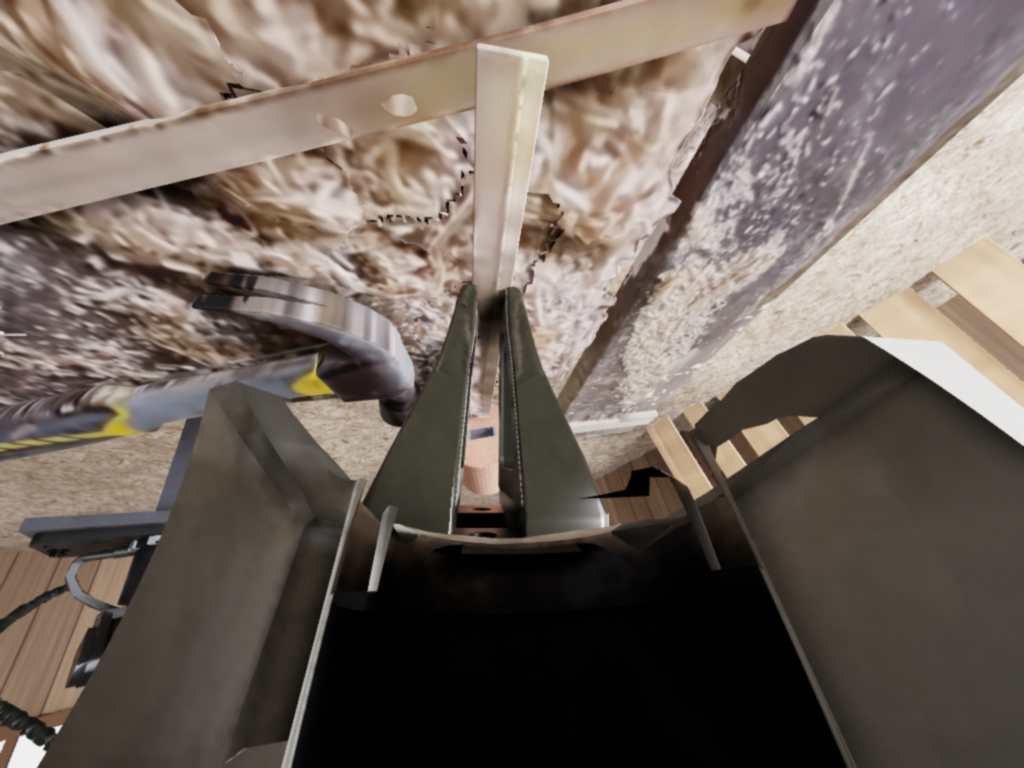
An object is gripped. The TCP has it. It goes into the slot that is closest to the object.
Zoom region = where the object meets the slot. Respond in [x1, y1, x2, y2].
[410, 370, 510, 470]
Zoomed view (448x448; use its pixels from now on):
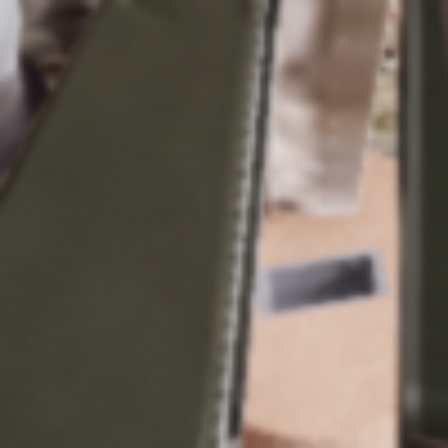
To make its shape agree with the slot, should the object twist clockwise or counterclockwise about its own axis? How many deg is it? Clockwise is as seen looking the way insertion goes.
12° counterclockwise
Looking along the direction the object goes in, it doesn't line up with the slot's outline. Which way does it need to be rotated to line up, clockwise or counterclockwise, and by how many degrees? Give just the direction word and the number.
counterclockwise 12
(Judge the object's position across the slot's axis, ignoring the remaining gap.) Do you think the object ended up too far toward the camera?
No
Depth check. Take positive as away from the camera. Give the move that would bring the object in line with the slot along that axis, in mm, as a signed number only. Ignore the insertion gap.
-9.7
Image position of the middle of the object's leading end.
[313, 201]
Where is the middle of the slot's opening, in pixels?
[321, 283]
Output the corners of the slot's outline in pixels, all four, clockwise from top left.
[264, 272], [370, 253], [378, 293], [270, 313]
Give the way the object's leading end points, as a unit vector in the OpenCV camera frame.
[-0.12, 0.58, 0.81]
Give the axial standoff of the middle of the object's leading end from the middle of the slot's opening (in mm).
2.3
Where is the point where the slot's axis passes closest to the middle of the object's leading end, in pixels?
[320, 275]
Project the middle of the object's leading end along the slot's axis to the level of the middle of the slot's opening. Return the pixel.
[314, 210]
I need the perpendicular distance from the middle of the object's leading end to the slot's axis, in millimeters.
9.7
